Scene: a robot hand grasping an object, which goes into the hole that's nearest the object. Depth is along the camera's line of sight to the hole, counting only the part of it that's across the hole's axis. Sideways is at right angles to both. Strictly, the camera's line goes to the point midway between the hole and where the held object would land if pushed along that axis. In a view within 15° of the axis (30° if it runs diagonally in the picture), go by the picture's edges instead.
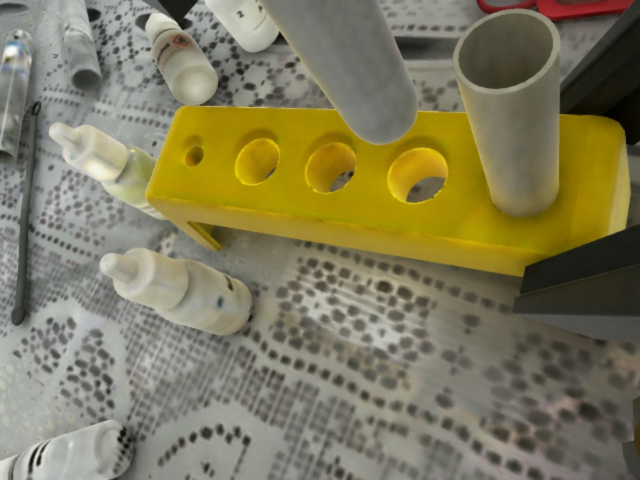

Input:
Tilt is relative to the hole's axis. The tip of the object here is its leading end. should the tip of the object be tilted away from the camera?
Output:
yes
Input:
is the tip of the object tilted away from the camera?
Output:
no
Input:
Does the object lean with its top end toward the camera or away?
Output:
away
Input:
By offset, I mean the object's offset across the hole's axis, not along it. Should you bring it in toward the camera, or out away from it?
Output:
Out away from it
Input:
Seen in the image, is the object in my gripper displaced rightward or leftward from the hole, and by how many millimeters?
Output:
Rightward, 1 mm
